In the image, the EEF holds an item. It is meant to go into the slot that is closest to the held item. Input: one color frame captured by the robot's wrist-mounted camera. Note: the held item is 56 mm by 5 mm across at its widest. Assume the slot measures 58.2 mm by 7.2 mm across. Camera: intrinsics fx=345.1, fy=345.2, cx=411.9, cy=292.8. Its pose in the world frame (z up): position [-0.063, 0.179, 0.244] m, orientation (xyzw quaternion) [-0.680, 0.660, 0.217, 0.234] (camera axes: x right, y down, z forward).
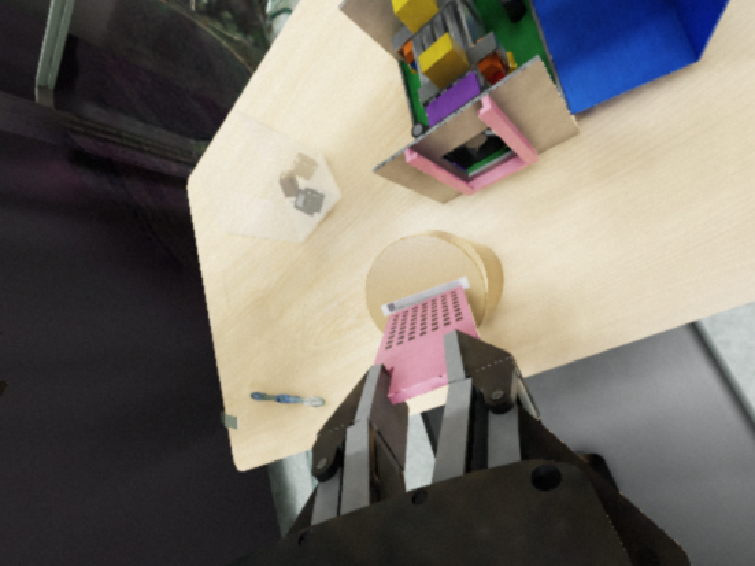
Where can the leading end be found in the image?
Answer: x=426, y=302
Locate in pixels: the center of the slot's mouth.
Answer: x=423, y=297
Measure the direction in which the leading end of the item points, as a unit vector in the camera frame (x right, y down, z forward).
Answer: [0.05, -0.29, 0.95]
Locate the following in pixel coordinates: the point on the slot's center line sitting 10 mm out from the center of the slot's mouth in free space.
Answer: x=420, y=300
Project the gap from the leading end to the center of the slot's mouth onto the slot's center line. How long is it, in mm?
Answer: Hard to tell at this size: about 0 to 22 mm. A closer look would help.
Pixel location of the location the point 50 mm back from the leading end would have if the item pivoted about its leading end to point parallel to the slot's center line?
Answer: x=410, y=327
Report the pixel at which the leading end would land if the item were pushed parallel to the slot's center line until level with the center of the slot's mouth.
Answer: x=428, y=299
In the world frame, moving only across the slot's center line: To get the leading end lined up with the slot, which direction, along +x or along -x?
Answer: +x
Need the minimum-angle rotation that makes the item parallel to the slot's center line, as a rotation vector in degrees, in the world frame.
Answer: [-10, 3, -2]
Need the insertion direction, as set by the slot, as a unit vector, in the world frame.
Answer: [0.28, 0.40, -0.87]
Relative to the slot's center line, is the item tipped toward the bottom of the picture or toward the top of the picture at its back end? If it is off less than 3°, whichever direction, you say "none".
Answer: none
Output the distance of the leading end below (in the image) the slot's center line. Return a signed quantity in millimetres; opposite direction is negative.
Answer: 1.7
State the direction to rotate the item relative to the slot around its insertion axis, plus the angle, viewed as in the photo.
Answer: clockwise, 2°
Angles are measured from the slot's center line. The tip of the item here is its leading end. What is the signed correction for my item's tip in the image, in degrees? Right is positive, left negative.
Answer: 10°
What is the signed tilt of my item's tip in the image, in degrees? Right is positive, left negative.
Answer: -10°
